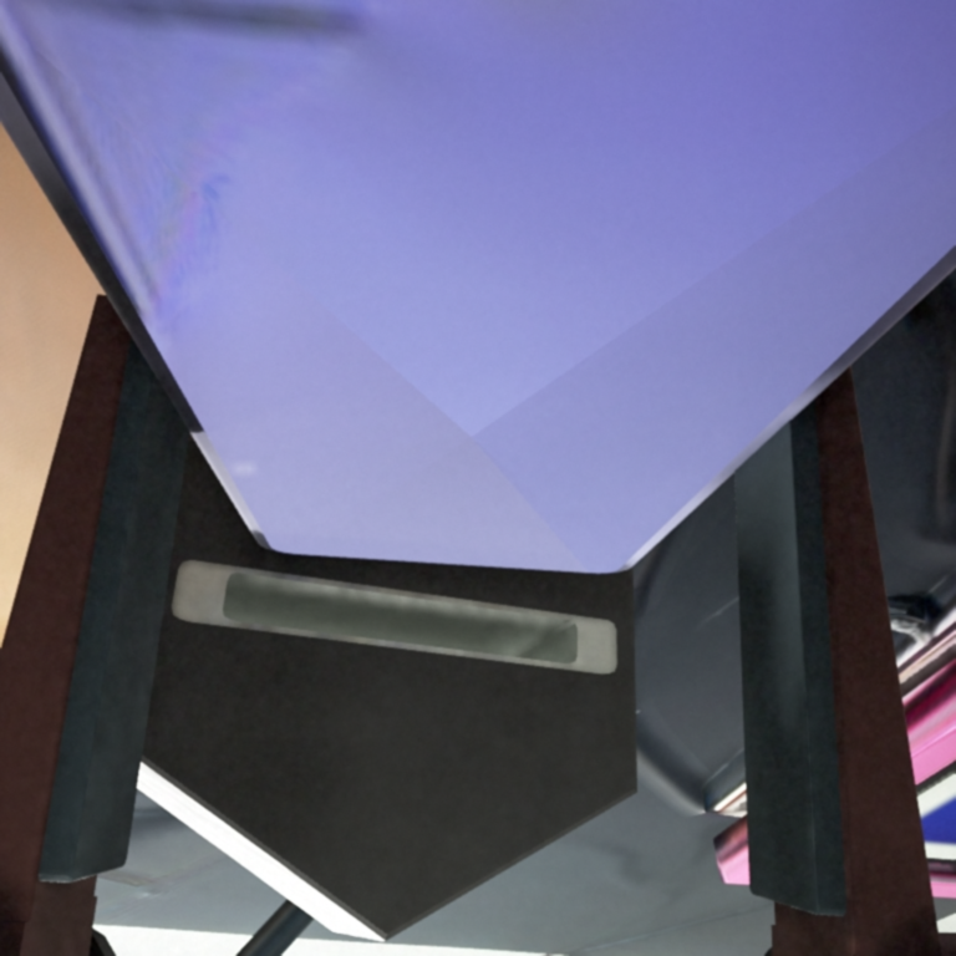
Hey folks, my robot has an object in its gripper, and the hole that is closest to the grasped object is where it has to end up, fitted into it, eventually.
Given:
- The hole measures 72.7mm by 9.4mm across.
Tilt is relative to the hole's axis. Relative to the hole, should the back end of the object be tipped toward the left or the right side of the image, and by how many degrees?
Toward the right side, 15 degrees

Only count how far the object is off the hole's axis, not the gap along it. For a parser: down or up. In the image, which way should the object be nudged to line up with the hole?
down

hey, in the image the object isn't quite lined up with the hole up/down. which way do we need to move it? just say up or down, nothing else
down

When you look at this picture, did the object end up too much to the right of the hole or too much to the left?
right

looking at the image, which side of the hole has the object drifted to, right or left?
right

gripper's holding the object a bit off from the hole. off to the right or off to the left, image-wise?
to the right

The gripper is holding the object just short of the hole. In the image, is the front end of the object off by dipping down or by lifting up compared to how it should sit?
up

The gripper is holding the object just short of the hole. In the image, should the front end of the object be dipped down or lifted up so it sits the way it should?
down
